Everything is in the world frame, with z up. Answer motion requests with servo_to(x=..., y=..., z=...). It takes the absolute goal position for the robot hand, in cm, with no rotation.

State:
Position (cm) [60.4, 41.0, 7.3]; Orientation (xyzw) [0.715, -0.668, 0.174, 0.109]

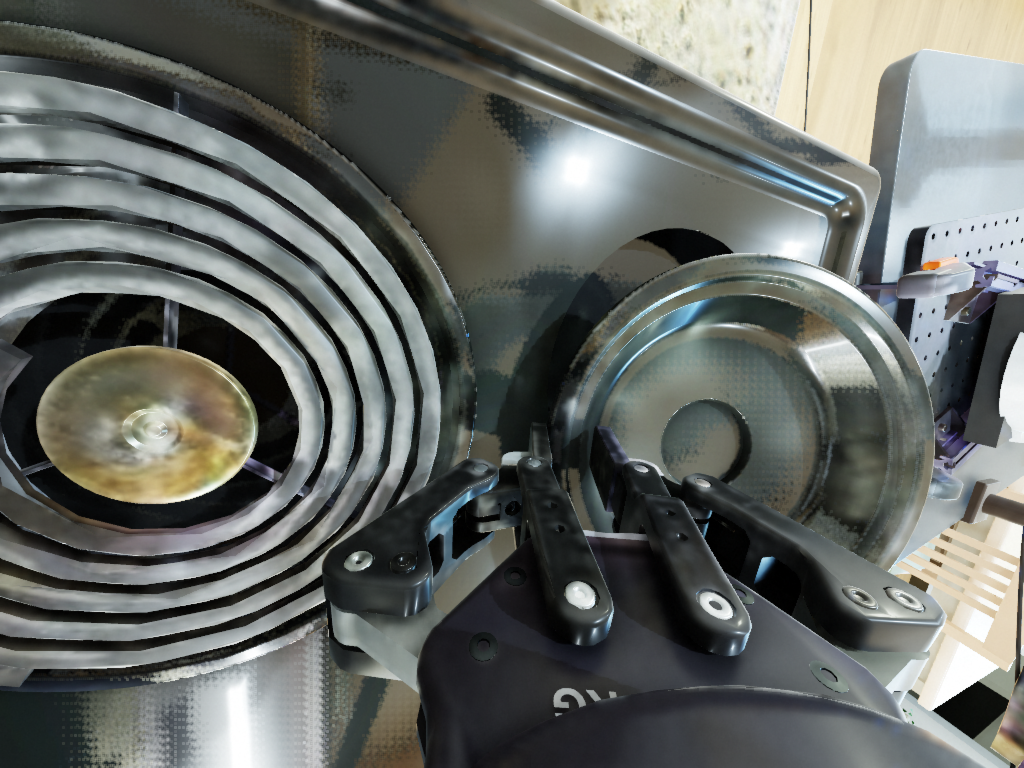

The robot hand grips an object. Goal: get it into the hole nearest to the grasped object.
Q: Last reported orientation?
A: [0.715, -0.668, 0.174, 0.109]
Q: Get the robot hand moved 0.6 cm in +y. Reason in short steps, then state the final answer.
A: Now at [60.4, 41.0, 7.3]
Move by [0.0, 0.6, 0.0]
x: 60.4 + 0.0 = 60.4
y: 41.0 + 0.6 = 41.6
z: 7.3 + 0.0 = 7.3
Final answer: servo_to(x=60.4, y=41.6, z=7.3)
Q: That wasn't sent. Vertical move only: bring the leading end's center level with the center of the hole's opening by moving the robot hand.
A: servo_to(x=60.4, y=41.0, z=4.3)
